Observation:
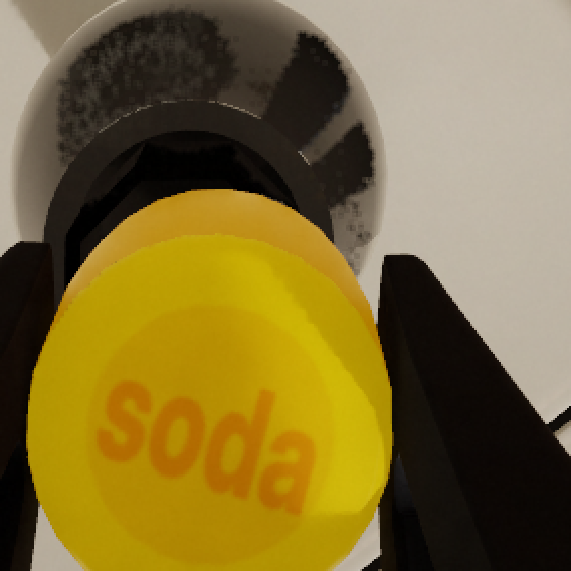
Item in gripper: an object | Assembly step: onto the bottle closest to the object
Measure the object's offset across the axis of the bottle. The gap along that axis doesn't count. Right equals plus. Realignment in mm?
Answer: -3.0 mm
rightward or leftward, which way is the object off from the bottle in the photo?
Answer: rightward
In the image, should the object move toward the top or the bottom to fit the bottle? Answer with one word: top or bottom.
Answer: top
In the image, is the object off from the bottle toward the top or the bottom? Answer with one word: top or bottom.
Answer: bottom
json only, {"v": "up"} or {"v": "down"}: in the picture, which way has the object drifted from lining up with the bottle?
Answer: {"v": "down"}
